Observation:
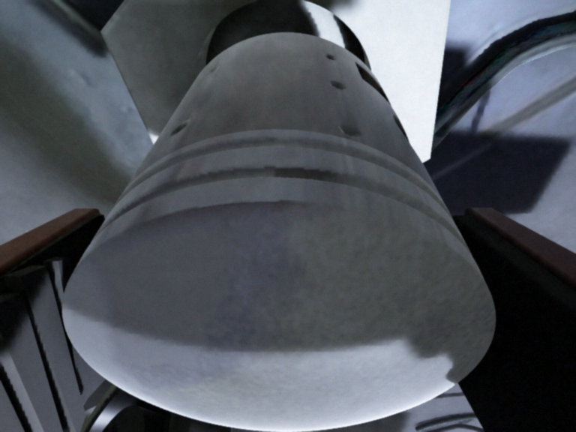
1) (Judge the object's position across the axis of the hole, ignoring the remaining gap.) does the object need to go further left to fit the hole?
yes
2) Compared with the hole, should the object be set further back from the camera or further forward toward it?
Further forward
